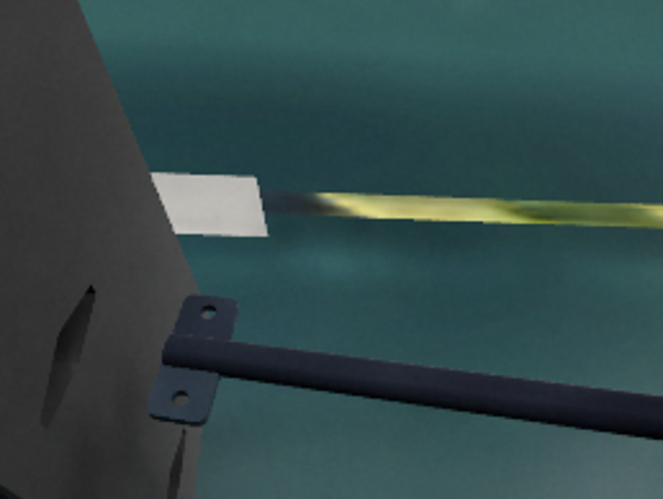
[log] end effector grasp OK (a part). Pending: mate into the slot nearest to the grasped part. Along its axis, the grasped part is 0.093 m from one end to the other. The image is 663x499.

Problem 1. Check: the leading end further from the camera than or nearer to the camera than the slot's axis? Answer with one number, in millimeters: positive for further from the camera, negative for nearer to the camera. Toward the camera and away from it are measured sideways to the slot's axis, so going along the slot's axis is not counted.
3.9

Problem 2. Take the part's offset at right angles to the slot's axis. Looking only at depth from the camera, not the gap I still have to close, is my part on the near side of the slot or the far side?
It's on the far side.

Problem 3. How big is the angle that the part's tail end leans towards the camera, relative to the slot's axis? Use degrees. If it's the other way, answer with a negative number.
1

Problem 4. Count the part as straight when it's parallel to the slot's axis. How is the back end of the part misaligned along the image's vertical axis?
Tilted down

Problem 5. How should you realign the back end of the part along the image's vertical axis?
Tilt it up

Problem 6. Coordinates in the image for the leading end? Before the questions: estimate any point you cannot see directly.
(166, 350)

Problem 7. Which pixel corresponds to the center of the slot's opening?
(69, 349)

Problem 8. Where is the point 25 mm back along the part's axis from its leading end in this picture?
(373, 378)

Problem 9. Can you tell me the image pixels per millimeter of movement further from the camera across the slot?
3.7

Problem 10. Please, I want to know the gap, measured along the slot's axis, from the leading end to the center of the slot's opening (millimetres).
11.4

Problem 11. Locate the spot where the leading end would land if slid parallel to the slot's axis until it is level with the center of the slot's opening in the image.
(82, 351)

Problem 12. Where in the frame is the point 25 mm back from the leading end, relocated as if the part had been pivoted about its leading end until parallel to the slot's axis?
(374, 347)
